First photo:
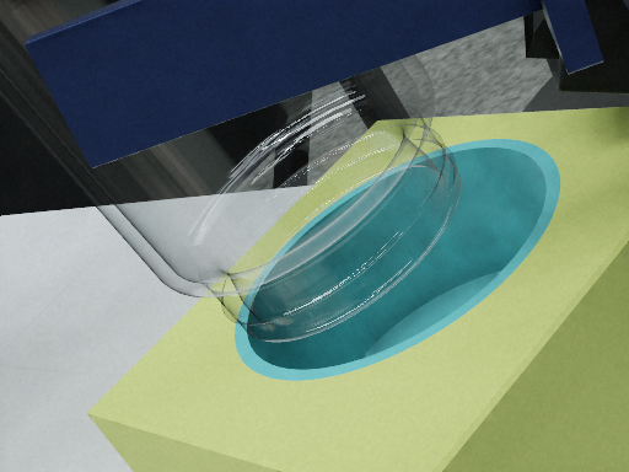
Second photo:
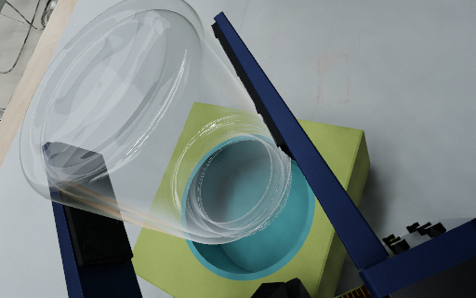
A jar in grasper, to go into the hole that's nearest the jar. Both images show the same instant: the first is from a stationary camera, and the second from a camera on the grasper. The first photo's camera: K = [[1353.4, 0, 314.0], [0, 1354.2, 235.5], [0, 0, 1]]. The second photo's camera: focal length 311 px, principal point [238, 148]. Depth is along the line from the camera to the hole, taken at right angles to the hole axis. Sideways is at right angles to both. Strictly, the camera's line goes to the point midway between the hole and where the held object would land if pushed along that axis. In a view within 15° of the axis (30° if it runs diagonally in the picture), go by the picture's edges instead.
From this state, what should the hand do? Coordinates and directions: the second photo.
Tilt the jar's rear end 3° toward the bottom of the picture and 4° toward the viewer, pivoting on its leading end. Shift the jar 9.0 mm toward the bottom of the picture and 4.4 mm toward the viewer. Then slide it straight in.
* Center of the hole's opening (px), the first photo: [391, 251]
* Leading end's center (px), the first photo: [350, 249]
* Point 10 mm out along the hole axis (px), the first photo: [369, 217]
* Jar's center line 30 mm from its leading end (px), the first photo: [274, 151]
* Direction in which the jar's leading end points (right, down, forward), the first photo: [0.58, 0.72, 0.38]
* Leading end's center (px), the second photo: [241, 183]
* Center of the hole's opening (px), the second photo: [241, 201]
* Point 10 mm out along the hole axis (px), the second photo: [234, 198]
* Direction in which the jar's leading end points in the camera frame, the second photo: [0.45, 0.40, 0.80]
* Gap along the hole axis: 2.8 mm
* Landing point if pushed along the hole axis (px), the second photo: [243, 184]
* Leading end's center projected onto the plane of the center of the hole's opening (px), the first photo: [356, 258]
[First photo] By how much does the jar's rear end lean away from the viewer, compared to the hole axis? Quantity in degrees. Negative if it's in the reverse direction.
+1
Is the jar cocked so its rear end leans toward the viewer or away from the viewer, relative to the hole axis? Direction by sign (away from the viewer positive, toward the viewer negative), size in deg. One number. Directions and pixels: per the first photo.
+1
